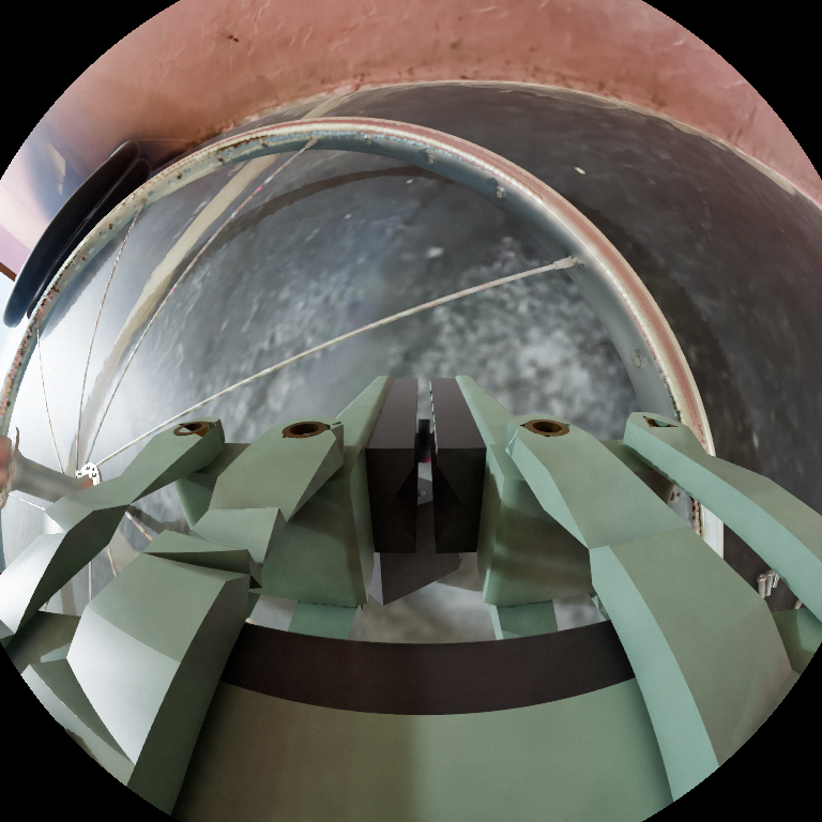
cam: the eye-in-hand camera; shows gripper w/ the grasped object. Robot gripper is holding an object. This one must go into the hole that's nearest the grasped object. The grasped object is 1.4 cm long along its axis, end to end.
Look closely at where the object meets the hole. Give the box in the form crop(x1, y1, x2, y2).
crop(350, 430, 470, 550)
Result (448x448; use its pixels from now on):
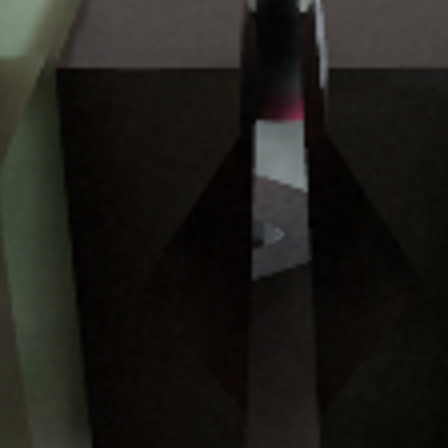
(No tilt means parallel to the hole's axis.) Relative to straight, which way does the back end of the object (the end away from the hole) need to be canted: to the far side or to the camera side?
Camera side
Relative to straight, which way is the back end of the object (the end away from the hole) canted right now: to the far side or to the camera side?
Far side
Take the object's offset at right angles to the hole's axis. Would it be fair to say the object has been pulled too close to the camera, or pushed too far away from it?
pushed
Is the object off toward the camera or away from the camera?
away from the camera
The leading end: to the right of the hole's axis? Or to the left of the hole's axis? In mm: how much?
Right, 3 mm
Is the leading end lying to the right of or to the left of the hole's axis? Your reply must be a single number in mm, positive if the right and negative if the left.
+3
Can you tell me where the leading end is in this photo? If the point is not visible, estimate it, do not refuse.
(276, 120)
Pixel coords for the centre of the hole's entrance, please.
(238, 234)
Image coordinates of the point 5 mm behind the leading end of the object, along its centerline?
(277, 60)
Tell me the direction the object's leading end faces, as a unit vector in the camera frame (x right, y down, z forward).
[0.00, 1.00, -0.02]
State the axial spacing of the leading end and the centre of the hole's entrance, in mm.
8 mm
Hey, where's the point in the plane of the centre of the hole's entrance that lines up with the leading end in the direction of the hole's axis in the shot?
(277, 207)
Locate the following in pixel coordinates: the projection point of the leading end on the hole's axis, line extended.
(236, 142)
